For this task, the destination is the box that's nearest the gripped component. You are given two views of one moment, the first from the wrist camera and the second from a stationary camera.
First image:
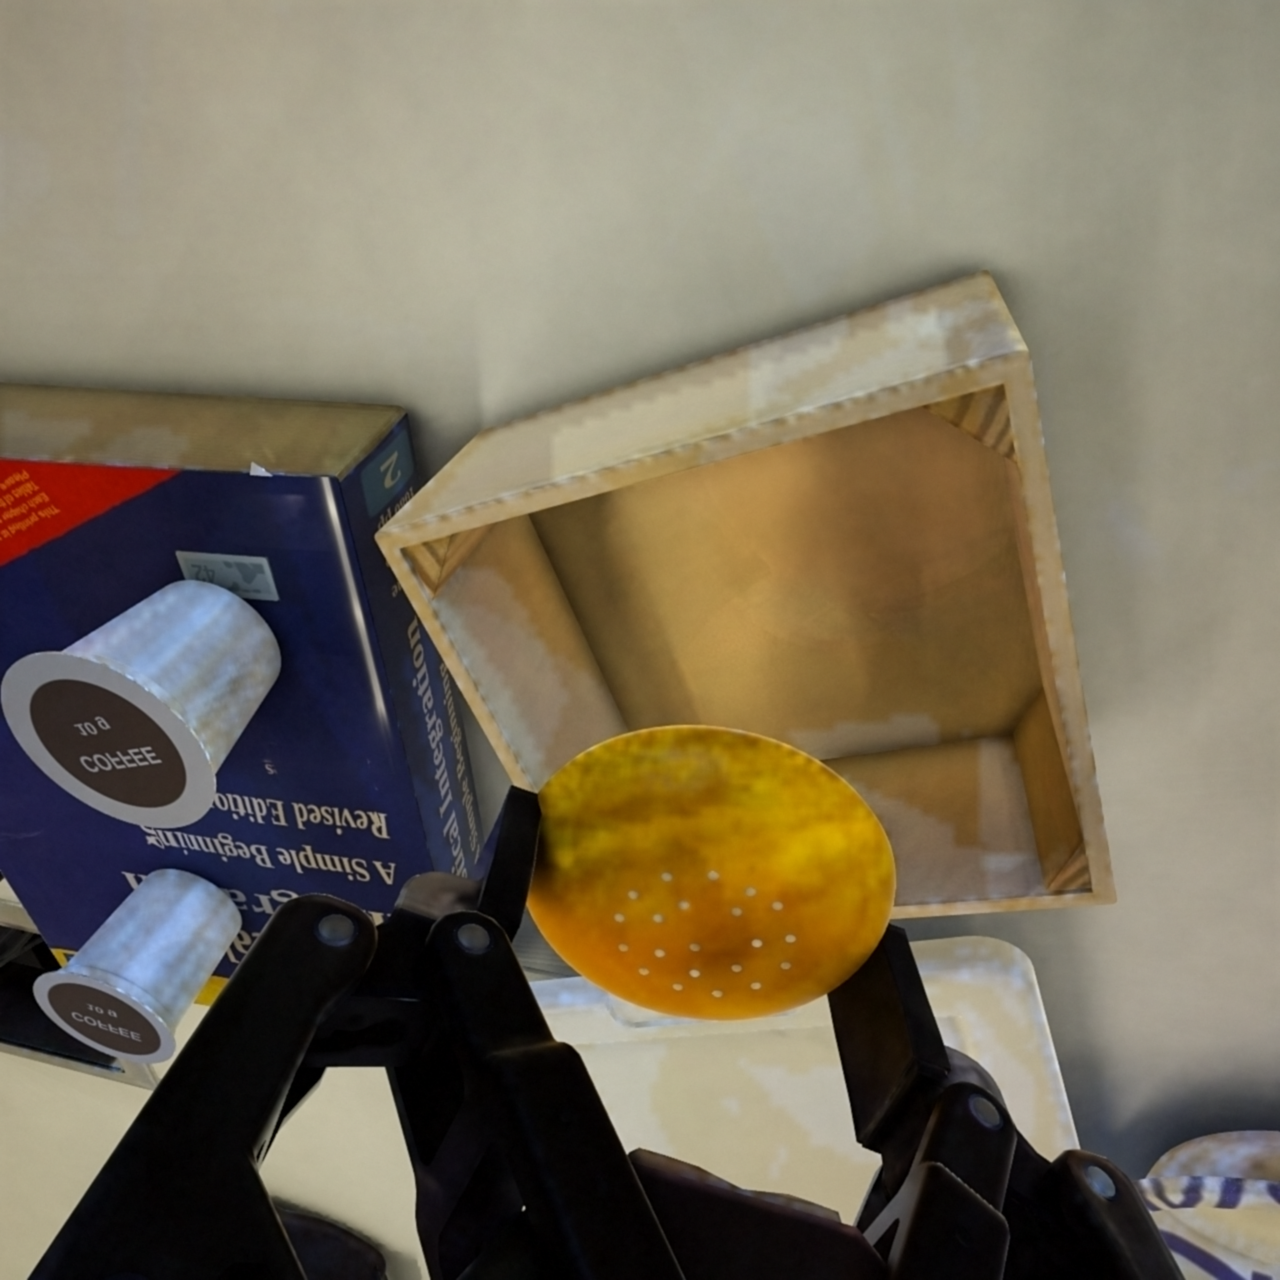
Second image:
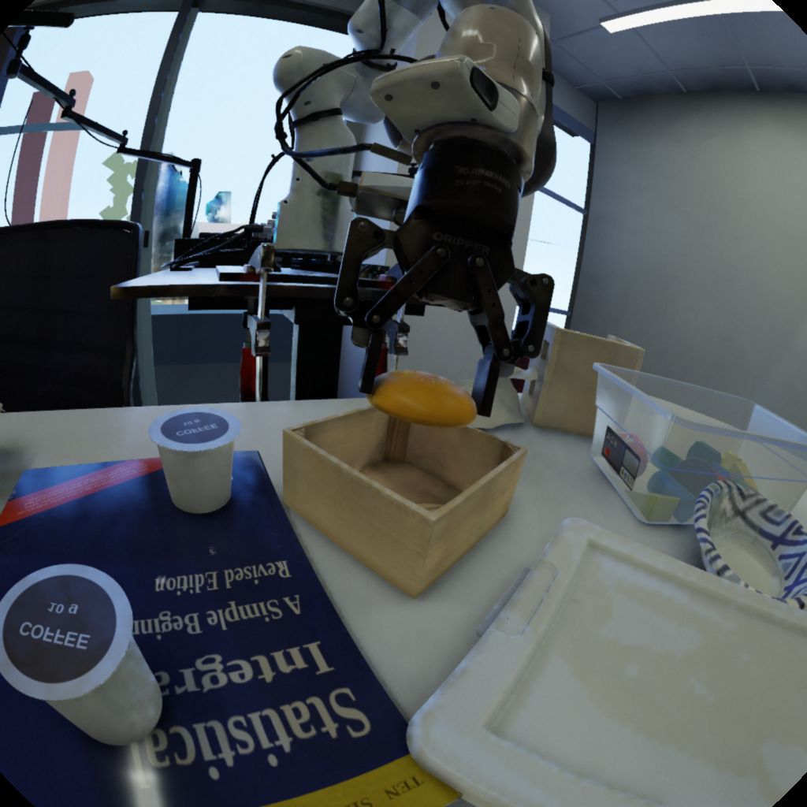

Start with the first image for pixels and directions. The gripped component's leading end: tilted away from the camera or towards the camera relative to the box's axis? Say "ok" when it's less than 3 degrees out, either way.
ok
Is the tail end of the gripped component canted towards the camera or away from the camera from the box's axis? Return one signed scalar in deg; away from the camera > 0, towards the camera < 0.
-1
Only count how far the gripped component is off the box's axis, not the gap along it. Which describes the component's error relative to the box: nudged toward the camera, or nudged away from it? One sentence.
It's nudged away from the camera.
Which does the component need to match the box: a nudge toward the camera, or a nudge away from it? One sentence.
It needs a nudge toward the camera.
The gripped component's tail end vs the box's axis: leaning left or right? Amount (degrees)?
5 degrees right
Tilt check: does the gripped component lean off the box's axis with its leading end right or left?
left
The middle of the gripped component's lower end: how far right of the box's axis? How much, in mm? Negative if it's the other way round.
-5
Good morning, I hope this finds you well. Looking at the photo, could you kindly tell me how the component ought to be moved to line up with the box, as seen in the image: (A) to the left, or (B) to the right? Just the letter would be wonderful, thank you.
B
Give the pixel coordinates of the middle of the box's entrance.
[756, 724]
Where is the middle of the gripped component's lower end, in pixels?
[703, 861]
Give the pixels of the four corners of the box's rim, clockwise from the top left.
[399, 547], [1005, 378], [1094, 893], [609, 928]
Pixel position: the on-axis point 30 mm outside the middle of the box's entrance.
[738, 820]
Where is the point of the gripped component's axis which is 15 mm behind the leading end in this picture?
[697, 921]
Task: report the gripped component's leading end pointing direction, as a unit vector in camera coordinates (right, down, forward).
[0.14, -0.54, 0.83]
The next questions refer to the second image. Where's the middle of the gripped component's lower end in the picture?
[420, 407]
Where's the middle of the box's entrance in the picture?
[412, 441]
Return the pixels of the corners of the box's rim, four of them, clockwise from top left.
[290, 430], [400, 399], [521, 448], [433, 514]
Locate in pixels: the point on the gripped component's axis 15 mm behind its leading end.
[425, 386]
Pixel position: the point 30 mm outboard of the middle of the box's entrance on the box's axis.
[418, 402]
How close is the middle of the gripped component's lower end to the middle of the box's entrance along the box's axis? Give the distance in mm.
31 mm
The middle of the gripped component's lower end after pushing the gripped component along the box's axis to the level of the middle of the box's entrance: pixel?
[413, 449]
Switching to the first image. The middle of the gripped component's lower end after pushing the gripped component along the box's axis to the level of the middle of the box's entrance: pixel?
[725, 761]
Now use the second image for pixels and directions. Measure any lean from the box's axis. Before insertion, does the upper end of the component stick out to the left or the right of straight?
right
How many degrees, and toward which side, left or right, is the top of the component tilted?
3 degrees, right
